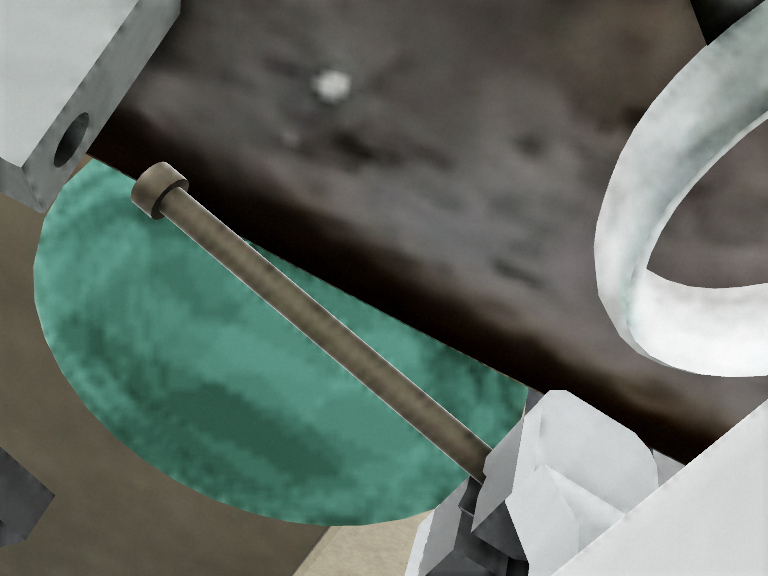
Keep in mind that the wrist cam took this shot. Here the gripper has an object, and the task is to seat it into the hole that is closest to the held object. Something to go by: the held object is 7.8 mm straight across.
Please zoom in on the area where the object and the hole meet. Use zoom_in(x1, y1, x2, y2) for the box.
zoom_in(0, 10, 390, 400)
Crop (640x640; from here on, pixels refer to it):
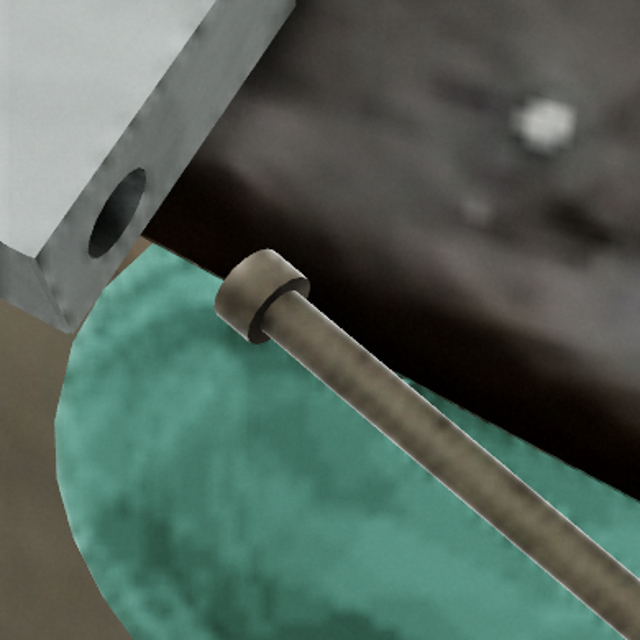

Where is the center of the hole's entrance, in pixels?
(117, 213)

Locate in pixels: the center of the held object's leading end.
(246, 282)

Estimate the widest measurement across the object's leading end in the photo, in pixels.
86

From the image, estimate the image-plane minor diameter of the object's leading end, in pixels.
36

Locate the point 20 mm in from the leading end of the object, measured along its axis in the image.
(406, 418)

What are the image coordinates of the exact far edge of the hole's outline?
(130, 220)

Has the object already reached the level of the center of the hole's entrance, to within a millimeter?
no

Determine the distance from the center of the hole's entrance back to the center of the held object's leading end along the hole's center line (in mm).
10.3

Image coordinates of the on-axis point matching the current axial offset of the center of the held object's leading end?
(227, 274)

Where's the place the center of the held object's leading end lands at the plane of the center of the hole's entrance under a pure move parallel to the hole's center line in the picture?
(144, 226)

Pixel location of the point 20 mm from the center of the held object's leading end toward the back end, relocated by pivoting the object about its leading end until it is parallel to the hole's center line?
(437, 388)

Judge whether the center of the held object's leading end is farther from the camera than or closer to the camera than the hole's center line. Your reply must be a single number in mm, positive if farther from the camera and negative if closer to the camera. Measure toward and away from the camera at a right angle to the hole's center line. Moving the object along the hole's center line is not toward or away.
9.1

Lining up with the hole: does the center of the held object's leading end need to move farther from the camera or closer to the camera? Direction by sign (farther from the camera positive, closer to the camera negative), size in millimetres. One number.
-9.1

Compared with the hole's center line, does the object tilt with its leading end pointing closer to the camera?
no

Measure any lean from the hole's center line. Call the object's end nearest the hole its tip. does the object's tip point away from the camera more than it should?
yes
